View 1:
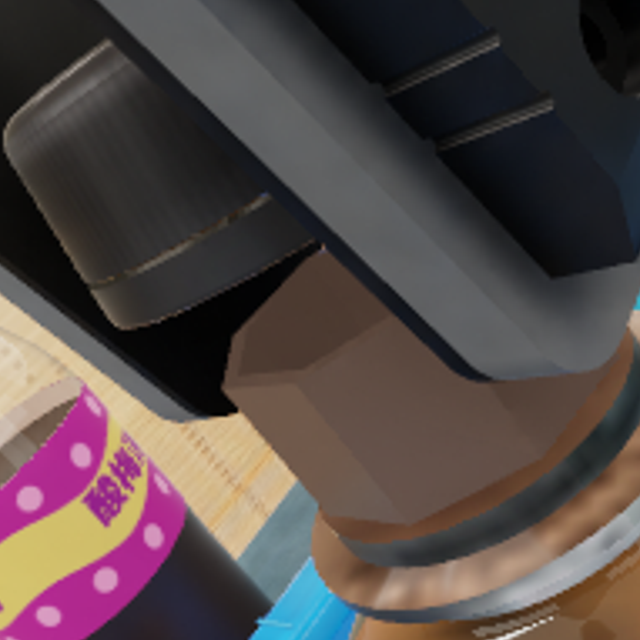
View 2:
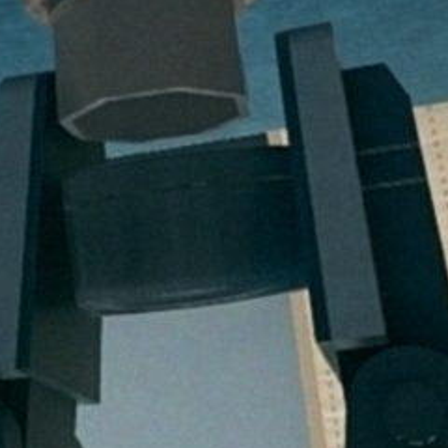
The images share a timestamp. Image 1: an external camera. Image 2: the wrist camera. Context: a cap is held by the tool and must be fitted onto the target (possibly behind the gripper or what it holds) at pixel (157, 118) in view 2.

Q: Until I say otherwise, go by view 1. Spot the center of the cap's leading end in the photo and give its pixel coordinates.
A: (288, 214)
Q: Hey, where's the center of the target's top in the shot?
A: (355, 278)
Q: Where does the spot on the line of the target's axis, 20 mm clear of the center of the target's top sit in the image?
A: (181, 51)
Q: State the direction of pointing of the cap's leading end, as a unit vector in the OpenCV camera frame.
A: [0.55, 0.81, 0.20]
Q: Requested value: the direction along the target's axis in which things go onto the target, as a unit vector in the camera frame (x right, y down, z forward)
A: [0.64, 0.73, 0.25]
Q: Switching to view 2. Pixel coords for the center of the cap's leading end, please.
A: (182, 164)
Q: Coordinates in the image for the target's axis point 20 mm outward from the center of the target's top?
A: (174, 281)
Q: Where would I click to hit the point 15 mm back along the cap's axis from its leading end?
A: (199, 289)
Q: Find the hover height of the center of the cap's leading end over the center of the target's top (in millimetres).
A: 6.2 mm
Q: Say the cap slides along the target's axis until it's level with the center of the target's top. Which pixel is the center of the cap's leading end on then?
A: (177, 116)
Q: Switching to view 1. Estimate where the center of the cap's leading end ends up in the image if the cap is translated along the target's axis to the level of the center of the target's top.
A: (338, 279)
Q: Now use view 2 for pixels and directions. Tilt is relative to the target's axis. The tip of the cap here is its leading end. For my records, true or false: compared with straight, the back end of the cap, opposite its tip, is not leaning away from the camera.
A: False
